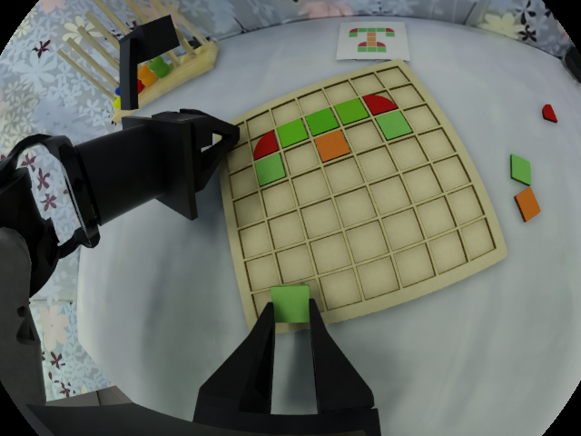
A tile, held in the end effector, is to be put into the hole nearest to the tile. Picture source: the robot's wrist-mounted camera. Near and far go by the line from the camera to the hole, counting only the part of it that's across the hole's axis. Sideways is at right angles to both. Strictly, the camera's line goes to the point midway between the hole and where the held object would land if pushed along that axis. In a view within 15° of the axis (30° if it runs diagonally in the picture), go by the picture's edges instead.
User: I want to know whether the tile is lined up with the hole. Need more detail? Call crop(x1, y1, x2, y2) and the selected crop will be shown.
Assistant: crop(240, 230, 340, 330)
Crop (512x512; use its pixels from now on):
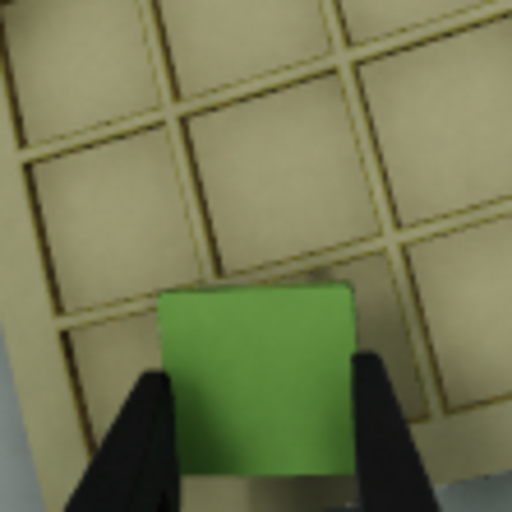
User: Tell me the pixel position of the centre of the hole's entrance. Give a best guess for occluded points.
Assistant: (322, 355)
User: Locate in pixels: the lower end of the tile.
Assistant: (263, 377)
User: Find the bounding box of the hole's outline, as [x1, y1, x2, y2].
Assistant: [221, 250, 428, 453]
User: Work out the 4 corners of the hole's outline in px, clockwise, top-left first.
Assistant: (221, 293), (384, 250), (428, 417), (262, 453)
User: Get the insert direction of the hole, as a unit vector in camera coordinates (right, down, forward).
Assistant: [0.31, 0.21, 0.93]
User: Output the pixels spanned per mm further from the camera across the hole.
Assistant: 6.4
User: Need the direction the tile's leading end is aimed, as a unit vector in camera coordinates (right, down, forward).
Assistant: [0.14, 0.10, 0.99]
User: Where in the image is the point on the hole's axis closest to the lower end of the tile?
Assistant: (268, 381)
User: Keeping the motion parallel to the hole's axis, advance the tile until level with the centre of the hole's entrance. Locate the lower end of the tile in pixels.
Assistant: (318, 352)
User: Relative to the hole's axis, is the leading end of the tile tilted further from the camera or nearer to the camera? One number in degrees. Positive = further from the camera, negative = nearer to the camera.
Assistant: 6
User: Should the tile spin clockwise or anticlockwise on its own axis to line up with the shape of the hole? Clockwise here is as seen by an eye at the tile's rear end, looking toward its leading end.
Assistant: Anticlockwise
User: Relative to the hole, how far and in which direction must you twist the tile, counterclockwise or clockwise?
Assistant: Twist it 12° counterclockwise.
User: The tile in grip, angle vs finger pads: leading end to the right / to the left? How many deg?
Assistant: Can't tell exactly from this view: probably between 6° left and 30° right. I'd look again from closer, or from another side.
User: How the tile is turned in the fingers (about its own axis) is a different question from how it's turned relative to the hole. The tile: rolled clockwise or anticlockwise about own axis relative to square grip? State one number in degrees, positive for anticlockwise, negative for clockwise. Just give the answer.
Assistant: 1
